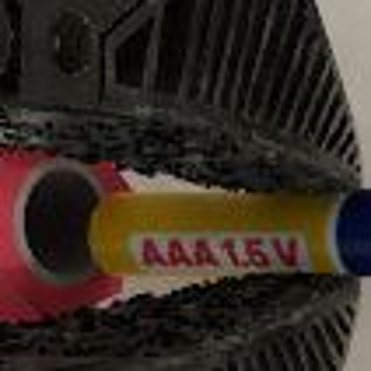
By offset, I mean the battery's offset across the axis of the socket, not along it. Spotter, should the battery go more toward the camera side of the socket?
Yes

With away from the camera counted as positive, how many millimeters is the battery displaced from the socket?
3.7 mm

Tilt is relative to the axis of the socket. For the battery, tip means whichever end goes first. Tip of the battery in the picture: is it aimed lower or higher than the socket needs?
higher

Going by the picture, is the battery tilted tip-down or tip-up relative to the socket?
tip-up

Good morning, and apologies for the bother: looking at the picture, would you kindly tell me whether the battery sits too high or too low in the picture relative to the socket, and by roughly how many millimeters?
Too low, by 1.9 mm

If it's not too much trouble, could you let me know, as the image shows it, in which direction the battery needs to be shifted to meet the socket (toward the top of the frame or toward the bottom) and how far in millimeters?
Toward the top of the frame, 1.9 mm
